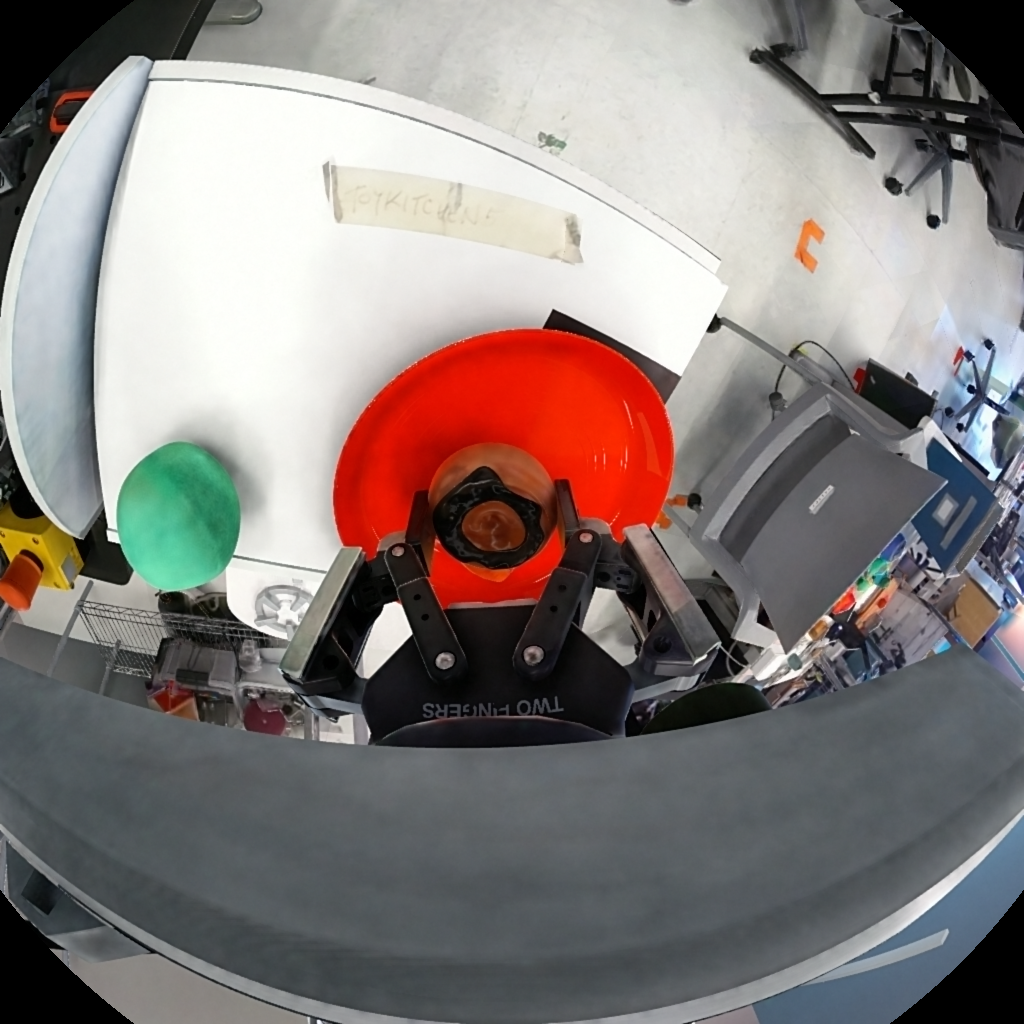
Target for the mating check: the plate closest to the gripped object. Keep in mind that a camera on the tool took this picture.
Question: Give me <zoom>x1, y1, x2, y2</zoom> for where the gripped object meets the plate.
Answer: <zoom>240, 130, 870, 760</zoom>
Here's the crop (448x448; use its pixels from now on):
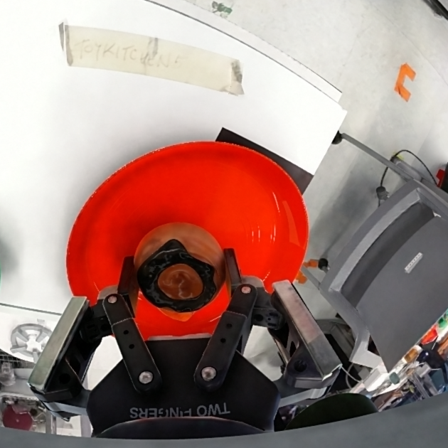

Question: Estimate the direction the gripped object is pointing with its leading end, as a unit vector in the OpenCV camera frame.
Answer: [-0.04, -0.64, 0.77]

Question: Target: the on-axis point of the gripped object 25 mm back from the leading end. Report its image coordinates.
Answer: (180, 284)

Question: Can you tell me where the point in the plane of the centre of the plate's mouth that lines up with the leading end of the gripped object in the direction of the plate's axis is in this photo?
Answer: (178, 254)

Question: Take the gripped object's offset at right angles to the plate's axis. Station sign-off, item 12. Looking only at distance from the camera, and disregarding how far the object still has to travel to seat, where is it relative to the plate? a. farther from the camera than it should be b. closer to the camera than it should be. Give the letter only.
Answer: b

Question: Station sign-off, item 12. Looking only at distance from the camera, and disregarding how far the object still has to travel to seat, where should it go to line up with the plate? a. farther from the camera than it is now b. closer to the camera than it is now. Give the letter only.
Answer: a

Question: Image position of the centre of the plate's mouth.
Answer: (195, 267)

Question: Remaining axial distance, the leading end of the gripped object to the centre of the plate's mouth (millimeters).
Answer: 6 mm

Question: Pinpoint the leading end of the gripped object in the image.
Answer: (180, 259)

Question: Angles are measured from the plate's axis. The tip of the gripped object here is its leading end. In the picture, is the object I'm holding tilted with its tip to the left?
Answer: No

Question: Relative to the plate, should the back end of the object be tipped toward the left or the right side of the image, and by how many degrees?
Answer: Toward the right side, 12 degrees

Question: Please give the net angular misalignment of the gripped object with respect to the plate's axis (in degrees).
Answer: 13 deg

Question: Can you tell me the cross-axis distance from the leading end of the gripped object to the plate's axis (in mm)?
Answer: 18 mm
